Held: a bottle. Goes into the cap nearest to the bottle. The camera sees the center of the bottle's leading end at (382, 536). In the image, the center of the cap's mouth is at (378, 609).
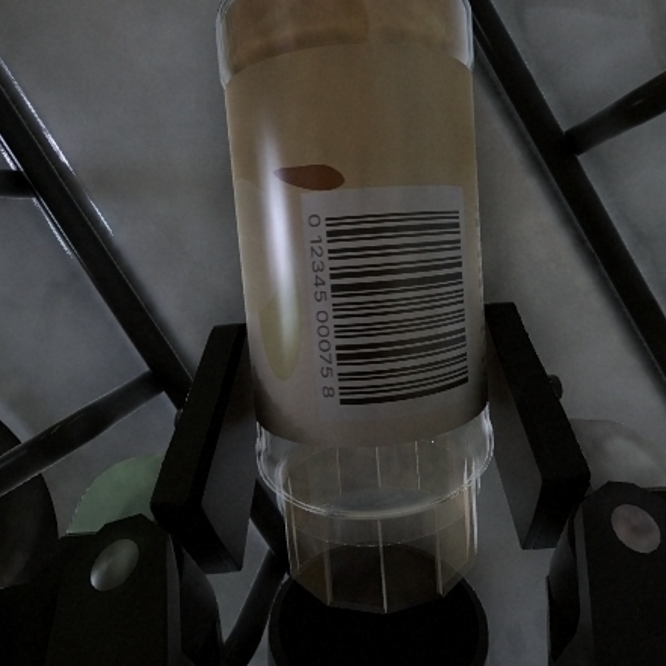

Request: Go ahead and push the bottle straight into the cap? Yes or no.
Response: No. Swing the bottle's back end 5° to the right, pivoting on its leading end. Then guide it straight in.
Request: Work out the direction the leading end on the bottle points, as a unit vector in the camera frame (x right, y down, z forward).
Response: [0.07, 0.99, 0.09]
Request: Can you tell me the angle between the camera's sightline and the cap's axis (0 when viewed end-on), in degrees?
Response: 50
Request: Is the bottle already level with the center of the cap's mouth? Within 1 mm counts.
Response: no
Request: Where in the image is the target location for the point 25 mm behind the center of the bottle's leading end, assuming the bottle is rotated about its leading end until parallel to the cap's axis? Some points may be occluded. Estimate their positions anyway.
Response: (385, 415)
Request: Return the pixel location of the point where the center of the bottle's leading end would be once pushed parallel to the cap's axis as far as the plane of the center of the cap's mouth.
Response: (380, 609)
